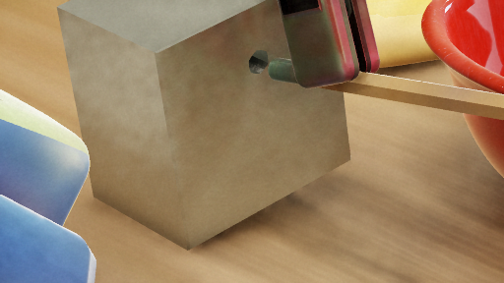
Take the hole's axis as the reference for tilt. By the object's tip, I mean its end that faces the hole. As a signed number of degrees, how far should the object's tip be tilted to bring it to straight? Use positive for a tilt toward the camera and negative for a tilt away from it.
+4.4°
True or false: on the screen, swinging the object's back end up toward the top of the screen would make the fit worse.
True
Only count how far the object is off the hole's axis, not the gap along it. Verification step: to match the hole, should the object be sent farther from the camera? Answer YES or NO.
YES
